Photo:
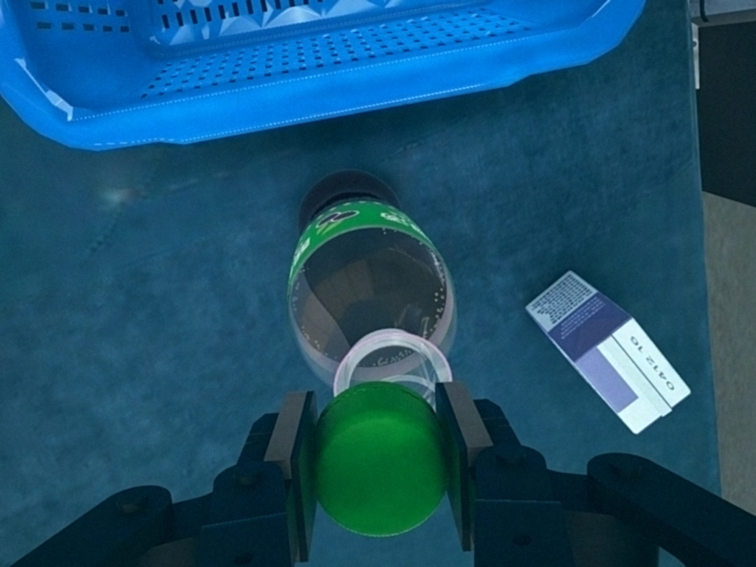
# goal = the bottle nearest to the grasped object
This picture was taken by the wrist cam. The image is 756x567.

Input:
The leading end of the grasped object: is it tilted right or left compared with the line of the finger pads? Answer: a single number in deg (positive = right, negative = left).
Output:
-1
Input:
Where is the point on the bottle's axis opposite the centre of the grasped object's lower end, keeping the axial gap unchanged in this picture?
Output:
(406, 438)
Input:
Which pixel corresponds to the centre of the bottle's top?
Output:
(401, 419)
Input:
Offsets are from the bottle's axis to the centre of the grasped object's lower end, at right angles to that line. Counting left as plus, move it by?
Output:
-6.7 mm
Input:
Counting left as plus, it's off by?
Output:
6.7 mm
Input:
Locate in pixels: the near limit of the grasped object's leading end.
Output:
(365, 381)
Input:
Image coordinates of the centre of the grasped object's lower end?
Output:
(378, 441)
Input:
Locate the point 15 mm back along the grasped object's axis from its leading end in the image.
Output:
(380, 473)
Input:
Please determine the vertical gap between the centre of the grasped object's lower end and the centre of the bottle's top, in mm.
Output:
9.0 mm
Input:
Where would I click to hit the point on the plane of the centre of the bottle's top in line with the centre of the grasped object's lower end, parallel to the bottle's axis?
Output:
(374, 421)
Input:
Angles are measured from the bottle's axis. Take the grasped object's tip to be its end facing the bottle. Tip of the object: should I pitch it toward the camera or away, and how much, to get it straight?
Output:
Toward, 7°
